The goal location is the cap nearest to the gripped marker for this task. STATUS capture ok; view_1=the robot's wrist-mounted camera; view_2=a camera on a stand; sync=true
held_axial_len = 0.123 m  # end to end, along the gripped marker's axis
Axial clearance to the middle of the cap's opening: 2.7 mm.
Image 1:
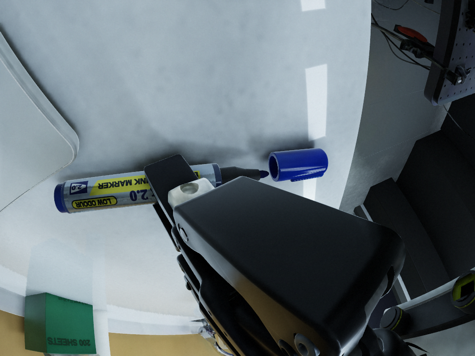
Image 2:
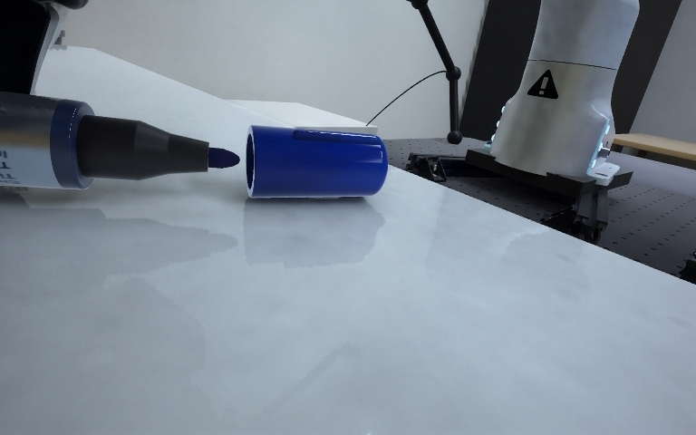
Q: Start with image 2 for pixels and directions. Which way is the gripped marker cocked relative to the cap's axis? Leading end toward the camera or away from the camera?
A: Toward

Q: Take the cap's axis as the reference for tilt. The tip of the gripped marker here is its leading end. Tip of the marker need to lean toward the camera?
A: No

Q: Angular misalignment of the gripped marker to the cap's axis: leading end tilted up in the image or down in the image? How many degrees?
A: Down, 3 deg

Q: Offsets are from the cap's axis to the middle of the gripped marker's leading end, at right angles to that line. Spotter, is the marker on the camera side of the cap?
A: Yes

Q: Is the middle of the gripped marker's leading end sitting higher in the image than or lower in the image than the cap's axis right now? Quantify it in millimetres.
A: Higher, 0.3 mm
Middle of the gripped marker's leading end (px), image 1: (269, 173)
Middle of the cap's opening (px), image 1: (273, 167)
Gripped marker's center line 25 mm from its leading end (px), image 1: (228, 178)
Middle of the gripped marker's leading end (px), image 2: (240, 160)
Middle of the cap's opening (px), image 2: (249, 161)
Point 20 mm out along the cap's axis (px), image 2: (159, 158)
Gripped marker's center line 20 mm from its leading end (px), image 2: (145, 151)
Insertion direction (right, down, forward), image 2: [0.93, -0.02, 0.37]
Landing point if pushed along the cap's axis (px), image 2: (251, 160)
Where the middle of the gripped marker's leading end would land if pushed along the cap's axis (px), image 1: (273, 172)

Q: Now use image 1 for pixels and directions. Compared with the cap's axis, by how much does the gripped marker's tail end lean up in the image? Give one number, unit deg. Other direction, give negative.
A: 1
